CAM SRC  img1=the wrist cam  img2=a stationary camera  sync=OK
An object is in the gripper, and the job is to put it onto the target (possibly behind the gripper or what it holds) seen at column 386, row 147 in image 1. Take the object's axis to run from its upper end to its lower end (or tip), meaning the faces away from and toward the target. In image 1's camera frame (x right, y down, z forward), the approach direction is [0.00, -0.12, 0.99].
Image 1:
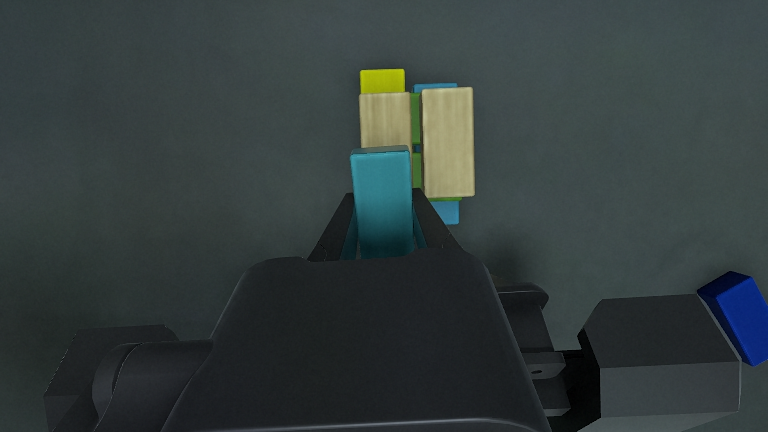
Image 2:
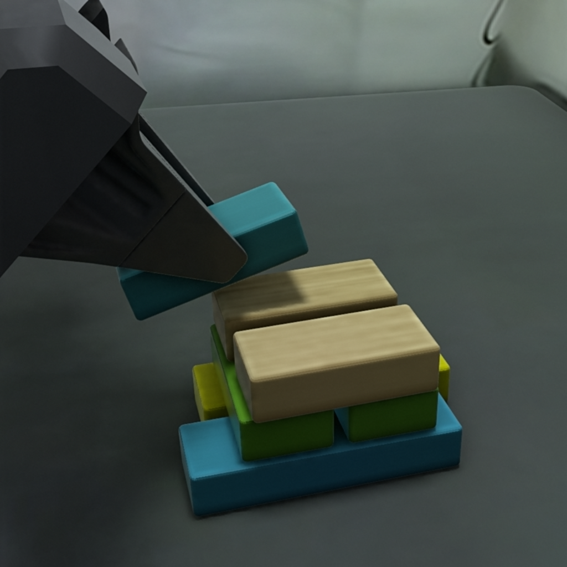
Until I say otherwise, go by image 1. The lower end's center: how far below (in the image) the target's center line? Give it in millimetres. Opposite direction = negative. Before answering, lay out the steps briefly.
Lower end at (384, 202), target at (386, 147)
Gap along the axis ≈ 9.4 mm
Pushed straight on, it lands at (384, 200)
Its miss has a component of 52.6 px toward the bottom of the picture
Scale that way ≈ 1.95 px/mm
Offset = 52.6 / 1.95 = 27.0 mm
Final answer: 27.0
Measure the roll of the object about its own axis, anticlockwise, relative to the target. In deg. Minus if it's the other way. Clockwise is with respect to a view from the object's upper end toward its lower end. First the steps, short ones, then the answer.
Across its lower end, its midline runs from (358, 203) to (411, 200)
Matched to the target, that would run from (358, 203) to (411, 201)
So it's rolled about 2° anticlockwise
Final answer: 2
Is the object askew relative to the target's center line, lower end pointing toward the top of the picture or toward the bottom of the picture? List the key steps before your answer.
Lower end at (384, 202)
10 mm back along its center line: (384, 208)
If it were straight, that would be at (384, 203)
The difference has a component of 5.3 px toward the bottom of the picture
At about 2.12 px/mm, that's 5.3 / 2.12 = 2.5 mm
Its upper end leans asin(2.5 / 10) = 14° that way, so its lower end points toward the top of the picture
Final answer: up
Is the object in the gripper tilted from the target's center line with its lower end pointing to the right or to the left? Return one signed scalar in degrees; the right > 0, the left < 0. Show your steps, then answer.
Lower end at (384, 202)
10 mm back along its center line: (384, 208)
If it were straight, that would be at (384, 203)
The difference has a component of 0.3 px to the left
At about 2.13 px/mm, that's 0.3 / 2.13 = 0.1 mm
Its upper end leans asin(0.1 / 10) = 1° that way, so its lower end points to the right
Final answer: 1
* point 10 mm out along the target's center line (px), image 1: (386, 146)
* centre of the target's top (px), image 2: (302, 287)
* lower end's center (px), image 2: (216, 270)
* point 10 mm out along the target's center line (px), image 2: (302, 259)
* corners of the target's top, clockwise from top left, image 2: (209, 280), (372, 256), (400, 293), (224, 321)
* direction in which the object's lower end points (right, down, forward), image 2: [0.28, 0.82, 0.50]
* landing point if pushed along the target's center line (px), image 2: (218, 296)
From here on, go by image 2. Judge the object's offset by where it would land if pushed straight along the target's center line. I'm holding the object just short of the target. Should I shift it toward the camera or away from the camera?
I should shift it away from the camera.
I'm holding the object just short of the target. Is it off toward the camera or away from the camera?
It's off toward the camera.
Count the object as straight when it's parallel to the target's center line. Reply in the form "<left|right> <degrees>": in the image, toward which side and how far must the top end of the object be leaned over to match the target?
right 14
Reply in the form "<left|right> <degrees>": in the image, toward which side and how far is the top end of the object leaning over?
left 14
